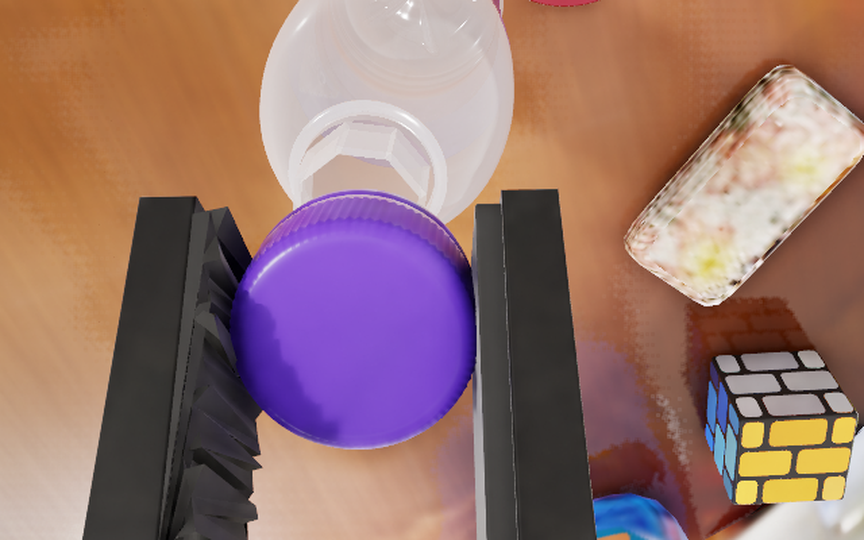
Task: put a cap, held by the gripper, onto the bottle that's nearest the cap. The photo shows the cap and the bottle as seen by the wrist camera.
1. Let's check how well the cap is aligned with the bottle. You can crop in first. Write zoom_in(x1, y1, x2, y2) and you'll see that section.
zoom_in(150, 30, 560, 440)
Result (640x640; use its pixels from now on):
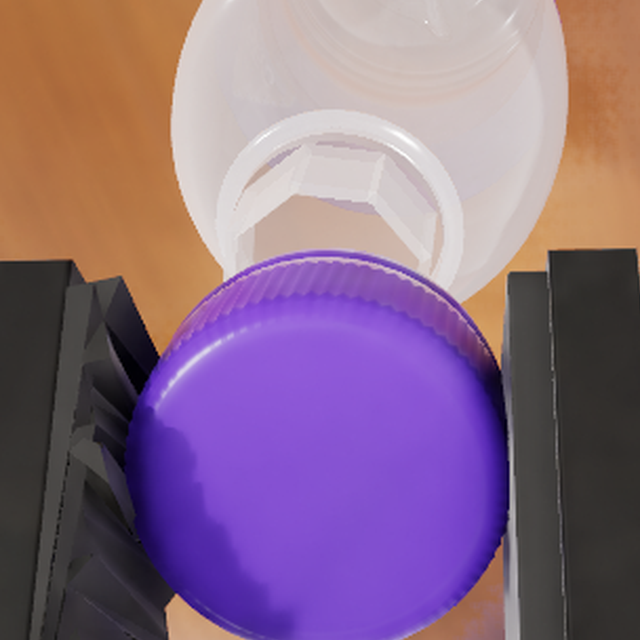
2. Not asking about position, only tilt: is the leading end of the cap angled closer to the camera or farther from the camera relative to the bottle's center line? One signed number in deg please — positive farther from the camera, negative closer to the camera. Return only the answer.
+10
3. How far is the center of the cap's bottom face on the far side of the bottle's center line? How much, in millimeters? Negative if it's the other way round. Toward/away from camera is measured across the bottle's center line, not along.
-5.3
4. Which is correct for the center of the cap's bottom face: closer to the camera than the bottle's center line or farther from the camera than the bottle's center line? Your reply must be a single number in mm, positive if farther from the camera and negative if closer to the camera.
-5.3
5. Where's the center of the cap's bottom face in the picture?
[333, 413]
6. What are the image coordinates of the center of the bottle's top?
[326, 282]
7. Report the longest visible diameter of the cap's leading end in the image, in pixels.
344 px
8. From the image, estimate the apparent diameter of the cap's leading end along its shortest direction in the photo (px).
319 px
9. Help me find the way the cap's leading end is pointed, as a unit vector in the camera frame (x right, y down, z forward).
[-0.01, -0.33, 0.95]
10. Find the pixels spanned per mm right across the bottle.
8.9
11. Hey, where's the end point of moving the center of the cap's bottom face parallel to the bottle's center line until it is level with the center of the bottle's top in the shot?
[368, 249]
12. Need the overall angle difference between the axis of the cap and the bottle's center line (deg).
10 degrees
